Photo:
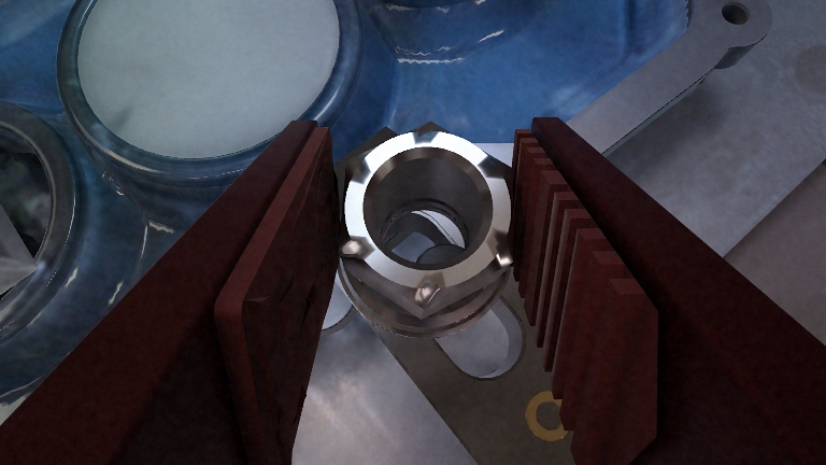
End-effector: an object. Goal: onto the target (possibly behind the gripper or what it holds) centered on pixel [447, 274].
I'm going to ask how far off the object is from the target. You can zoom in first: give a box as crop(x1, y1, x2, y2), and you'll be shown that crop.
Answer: crop(260, 90, 570, 400)
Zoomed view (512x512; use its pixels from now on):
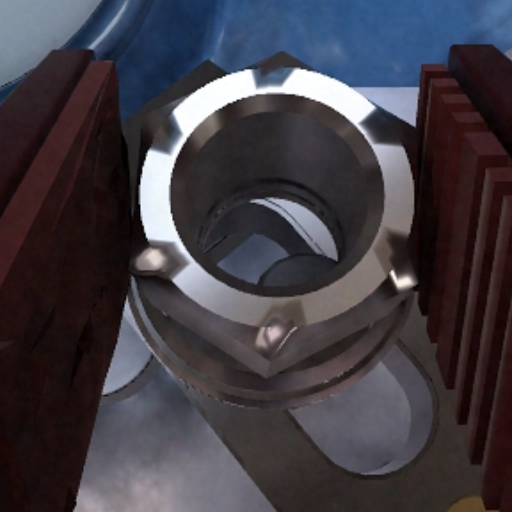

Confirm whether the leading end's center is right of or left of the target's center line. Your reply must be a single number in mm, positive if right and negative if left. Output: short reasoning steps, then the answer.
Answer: Leading end at (269, 263), target at (309, 303)
Gap along the axis ≈ 12.6 mm
Pushed straight on, it lands at (268, 287)
Its miss has a component of 40.1 px left
Scale that way ≈ 7.93 px/mm
Offset = 40.1 / 7.93 = 5.1 mm
So: -5.1

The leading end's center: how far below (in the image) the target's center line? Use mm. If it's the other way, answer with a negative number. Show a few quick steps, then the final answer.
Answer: Leading end at (269, 263), target at (309, 303)
Gap along the axis ≈ 12.6 mm
Pushed straight on, it lands at (268, 287)
Its miss has a component of 16.3 px up in the image
Scale that way ≈ 7.78 px/mm
Offset = 16.3 / 7.78 = 2.1 mm
So: -2.1
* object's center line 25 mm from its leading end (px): (277, 191)
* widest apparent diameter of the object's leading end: 288 px
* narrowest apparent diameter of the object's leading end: 278 px
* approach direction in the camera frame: [0.01, 0.28, 0.96]
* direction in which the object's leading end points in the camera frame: [0.00, 0.27, 0.96]
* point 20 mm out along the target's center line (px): (320, 265)
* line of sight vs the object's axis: 13°
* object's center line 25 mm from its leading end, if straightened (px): (273, 187)
